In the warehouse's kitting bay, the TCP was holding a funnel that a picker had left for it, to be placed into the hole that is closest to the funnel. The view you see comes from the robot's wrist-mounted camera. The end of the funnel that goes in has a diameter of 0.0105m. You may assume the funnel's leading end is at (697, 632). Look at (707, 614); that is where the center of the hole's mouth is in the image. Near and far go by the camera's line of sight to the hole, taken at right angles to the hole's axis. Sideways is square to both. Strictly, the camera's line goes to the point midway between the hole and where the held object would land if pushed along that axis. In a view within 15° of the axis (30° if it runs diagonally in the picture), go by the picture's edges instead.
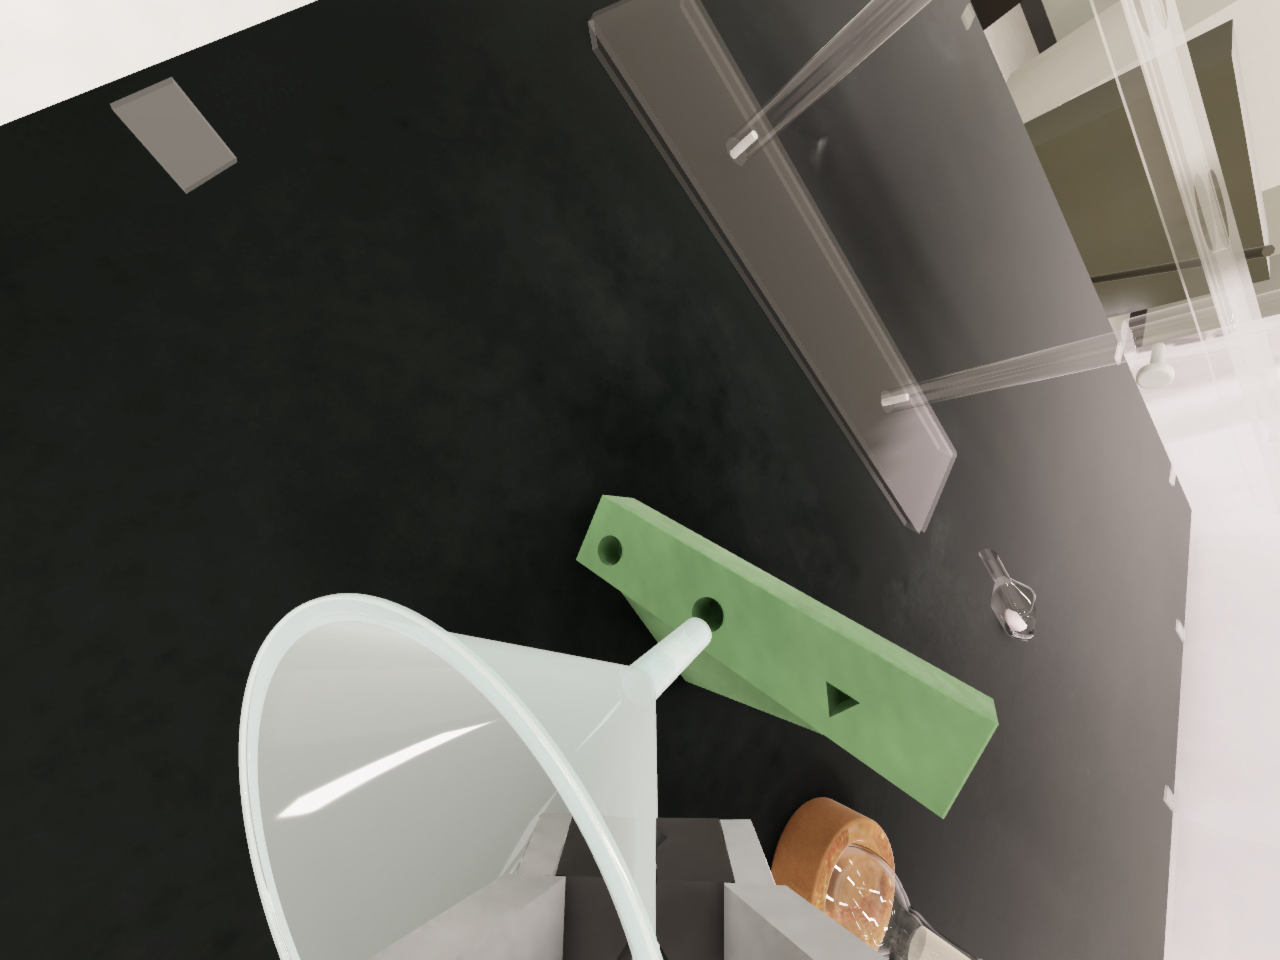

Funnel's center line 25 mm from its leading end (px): (662, 663)
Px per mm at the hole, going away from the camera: 2.5
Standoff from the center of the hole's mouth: 0.0141 m
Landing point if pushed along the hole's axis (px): (714, 625)
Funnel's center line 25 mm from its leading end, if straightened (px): (659, 647)
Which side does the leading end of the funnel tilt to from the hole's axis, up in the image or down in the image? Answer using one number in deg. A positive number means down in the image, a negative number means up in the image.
-11
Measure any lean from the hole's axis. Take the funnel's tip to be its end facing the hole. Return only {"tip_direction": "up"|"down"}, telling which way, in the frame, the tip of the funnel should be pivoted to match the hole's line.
{"tip_direction": "down"}
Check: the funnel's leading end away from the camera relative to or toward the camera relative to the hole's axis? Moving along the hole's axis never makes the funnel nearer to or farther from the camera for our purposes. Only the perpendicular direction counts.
Toward
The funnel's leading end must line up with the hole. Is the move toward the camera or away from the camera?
Away
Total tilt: 11°
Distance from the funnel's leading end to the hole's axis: 0.0046 m
